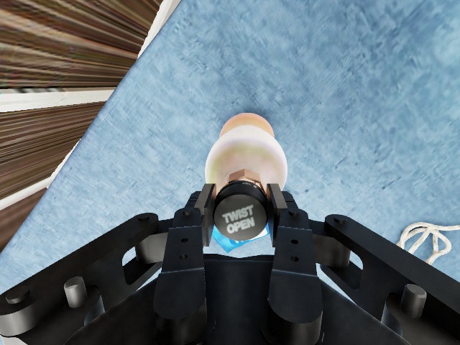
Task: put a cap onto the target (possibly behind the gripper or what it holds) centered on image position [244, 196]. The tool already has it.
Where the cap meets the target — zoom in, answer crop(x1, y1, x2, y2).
crop(180, 150, 290, 260)
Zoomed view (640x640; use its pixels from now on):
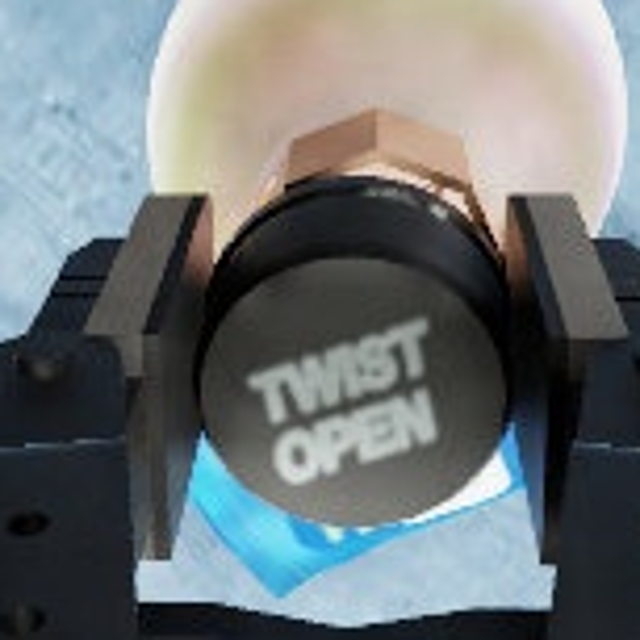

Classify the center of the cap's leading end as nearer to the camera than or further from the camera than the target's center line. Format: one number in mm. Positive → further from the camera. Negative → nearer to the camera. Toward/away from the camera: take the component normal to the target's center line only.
+5

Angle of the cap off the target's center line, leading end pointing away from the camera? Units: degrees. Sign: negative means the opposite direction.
+1

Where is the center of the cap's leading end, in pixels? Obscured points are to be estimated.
(358, 319)

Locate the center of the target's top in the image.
(378, 269)

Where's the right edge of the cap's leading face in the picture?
(514, 321)

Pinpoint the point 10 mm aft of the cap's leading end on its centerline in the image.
(357, 363)

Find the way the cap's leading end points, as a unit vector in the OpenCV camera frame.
[0.06, -0.32, 0.95]

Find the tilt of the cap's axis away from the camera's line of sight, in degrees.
26

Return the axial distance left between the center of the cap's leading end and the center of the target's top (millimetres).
2

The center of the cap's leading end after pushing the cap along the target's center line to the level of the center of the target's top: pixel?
(358, 310)
